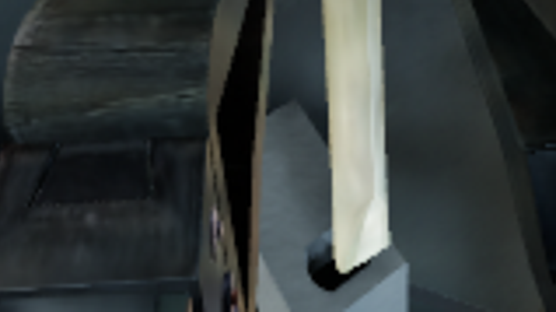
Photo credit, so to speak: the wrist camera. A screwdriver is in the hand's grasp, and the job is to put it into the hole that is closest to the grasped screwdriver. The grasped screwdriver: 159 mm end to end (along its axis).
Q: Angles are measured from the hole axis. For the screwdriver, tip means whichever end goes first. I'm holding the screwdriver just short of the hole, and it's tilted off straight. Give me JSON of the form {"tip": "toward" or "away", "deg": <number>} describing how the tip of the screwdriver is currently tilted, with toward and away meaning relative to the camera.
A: {"tip": "toward", "deg": 11}
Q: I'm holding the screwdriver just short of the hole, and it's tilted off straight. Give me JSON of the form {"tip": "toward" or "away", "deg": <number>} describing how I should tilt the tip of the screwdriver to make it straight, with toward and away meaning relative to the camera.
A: {"tip": "away", "deg": 11}
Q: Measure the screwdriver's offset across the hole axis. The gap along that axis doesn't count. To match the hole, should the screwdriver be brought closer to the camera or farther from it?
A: Farther
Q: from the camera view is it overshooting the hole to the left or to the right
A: to the right
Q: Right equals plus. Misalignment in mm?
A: 5 mm
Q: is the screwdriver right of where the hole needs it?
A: yes
